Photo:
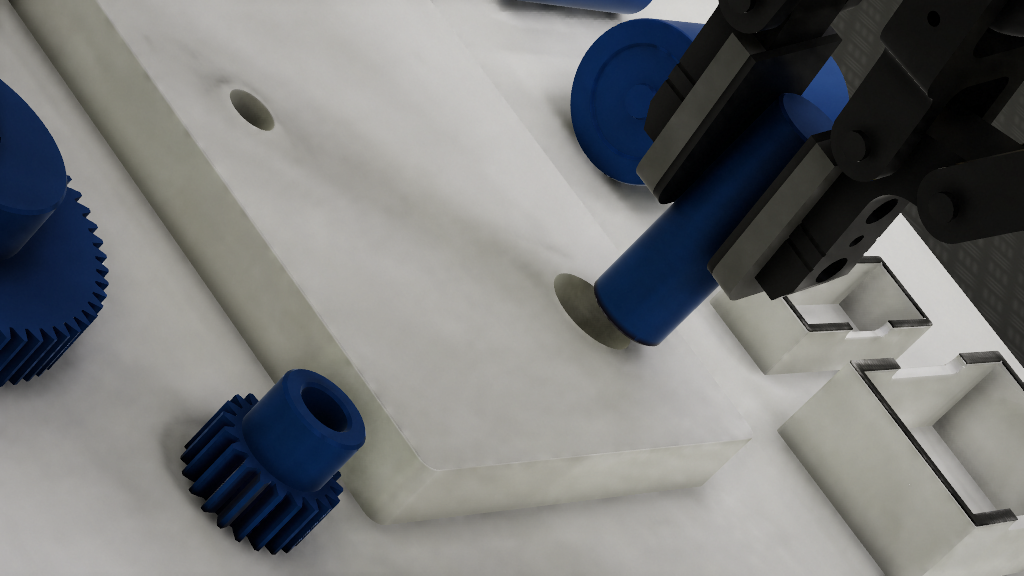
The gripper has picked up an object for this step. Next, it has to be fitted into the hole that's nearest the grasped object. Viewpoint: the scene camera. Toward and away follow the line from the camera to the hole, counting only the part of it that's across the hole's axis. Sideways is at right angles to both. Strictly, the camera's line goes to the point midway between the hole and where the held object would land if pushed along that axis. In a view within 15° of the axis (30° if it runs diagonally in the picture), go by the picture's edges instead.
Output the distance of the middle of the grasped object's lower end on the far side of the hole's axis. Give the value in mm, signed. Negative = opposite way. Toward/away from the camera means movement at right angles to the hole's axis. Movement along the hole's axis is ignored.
0.2
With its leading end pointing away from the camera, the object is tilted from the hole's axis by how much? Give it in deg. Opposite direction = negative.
1
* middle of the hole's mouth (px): [592, 310]
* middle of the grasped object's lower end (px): [626, 313]
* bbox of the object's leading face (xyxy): [592, 279, 660, 348]
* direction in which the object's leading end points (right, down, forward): [-0.63, 0.64, 0.43]
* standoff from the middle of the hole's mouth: 4.1 mm
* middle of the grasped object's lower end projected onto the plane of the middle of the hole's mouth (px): [611, 328]
